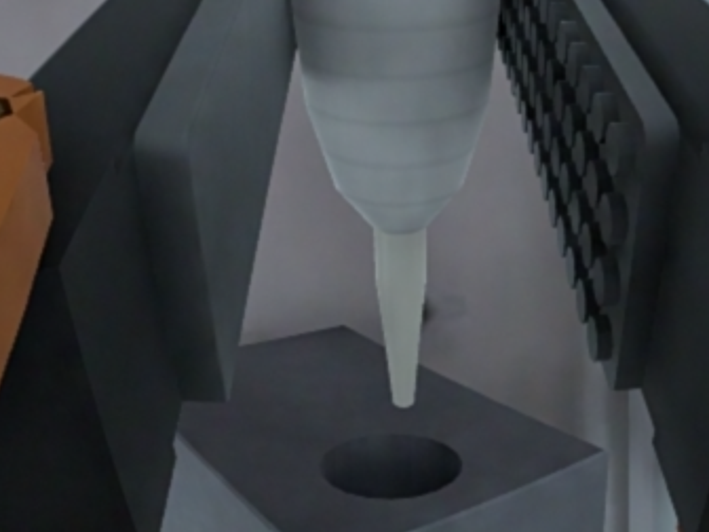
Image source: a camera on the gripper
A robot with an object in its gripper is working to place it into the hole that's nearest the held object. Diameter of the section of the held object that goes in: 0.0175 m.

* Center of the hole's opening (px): (390, 464)
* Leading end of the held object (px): (403, 401)
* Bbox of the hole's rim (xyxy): [319, 434, 461, 498]
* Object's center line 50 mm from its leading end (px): (397, 54)
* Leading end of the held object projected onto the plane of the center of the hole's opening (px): (404, 464)

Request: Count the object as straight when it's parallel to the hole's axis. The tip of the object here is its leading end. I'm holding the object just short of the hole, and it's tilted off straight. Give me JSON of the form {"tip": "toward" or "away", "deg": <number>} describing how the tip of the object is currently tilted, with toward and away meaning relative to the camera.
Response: {"tip": "away", "deg": 12}

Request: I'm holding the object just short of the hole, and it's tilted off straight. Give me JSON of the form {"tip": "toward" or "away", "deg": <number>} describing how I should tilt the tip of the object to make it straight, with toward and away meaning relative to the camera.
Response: {"tip": "toward", "deg": 12}

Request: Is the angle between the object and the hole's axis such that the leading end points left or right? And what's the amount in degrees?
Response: 0°

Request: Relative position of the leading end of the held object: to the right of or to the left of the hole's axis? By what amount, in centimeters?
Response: Right, 0.2 cm
